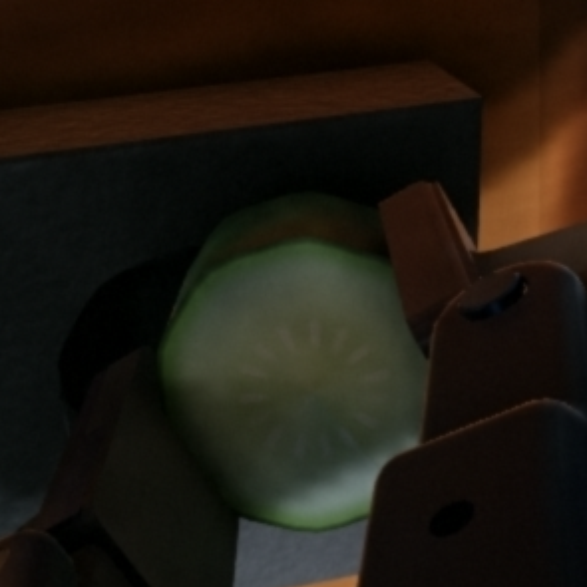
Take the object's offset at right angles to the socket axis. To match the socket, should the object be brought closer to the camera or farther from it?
Farther
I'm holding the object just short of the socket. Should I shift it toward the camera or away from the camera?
I should shift it away from the camera.
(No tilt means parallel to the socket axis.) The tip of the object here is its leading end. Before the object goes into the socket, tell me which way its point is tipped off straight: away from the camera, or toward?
Away
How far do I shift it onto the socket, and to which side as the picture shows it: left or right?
16.0 mm to the left
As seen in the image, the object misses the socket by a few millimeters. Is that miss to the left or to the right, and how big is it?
To the right, 16.0 mm
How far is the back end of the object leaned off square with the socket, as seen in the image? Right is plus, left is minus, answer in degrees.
-12°
